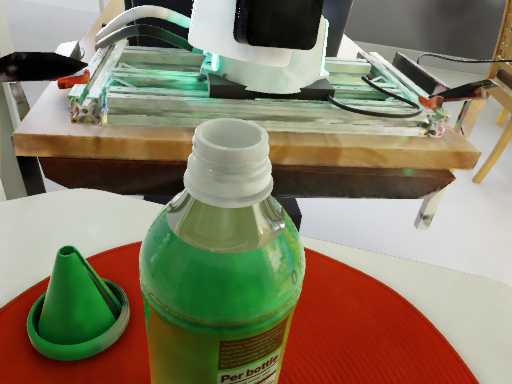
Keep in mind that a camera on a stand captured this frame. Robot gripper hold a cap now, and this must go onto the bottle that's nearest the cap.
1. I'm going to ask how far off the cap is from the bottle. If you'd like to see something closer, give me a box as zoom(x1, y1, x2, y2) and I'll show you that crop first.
zoom(120, 0, 350, 230)
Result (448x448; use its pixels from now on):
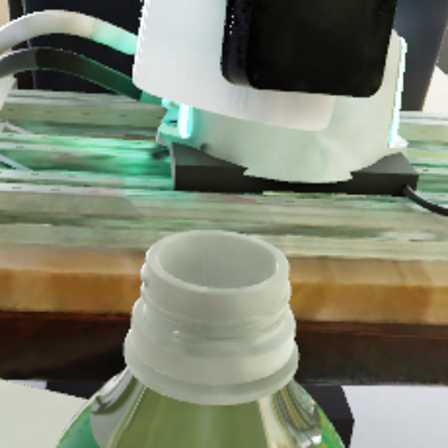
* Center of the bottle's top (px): (217, 259)
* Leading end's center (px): (230, 107)
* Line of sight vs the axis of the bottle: 64 deg

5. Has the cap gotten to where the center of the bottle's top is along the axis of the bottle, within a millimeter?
No
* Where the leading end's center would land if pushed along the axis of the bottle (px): (219, 270)

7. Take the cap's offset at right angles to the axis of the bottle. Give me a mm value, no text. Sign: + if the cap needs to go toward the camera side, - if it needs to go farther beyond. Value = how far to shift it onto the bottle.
-4

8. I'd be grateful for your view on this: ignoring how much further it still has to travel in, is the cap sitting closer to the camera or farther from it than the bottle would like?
closer

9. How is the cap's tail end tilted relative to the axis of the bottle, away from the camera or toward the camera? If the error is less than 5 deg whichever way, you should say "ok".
Away
